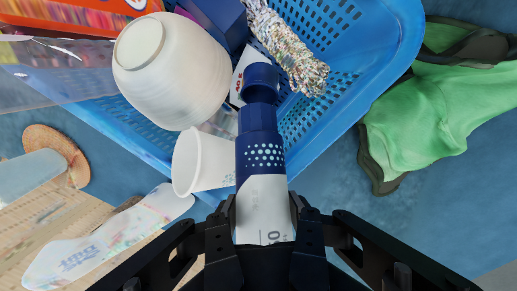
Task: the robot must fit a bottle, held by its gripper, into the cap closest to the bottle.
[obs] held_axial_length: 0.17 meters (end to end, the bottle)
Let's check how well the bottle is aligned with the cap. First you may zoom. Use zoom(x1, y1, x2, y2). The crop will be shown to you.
zoom(150, 21, 420, 291)
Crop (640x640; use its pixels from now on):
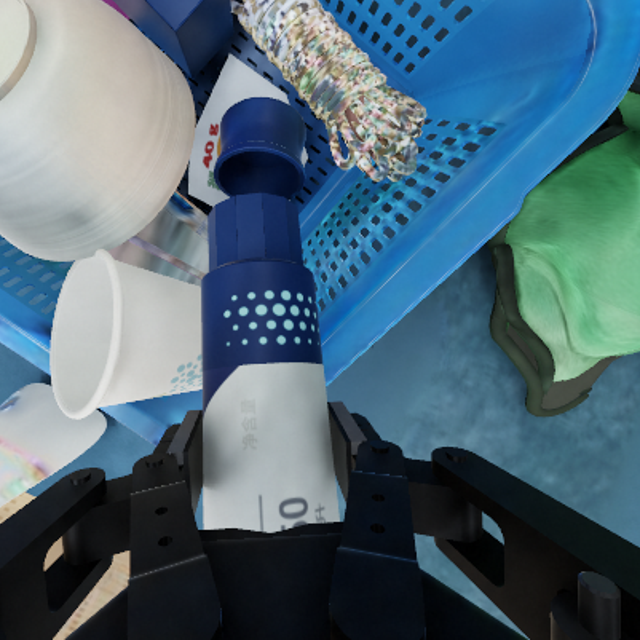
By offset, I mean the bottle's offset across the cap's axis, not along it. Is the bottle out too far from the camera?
No
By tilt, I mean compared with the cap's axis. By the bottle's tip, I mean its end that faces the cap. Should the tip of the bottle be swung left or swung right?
It should be swung right.
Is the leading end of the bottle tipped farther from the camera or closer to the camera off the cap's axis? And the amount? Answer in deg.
3° closer
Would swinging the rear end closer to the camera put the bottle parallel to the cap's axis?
yes
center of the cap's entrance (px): (259, 180)
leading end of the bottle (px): (253, 217)
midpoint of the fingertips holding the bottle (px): (266, 434)
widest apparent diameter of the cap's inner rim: 82 px
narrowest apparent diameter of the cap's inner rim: 52 px
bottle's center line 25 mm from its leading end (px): (256, 268)
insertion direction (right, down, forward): [0.07, -0.94, 0.34]
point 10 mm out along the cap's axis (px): (257, 196)
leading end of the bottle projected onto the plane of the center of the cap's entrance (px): (258, 162)
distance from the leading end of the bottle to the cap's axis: 14 mm
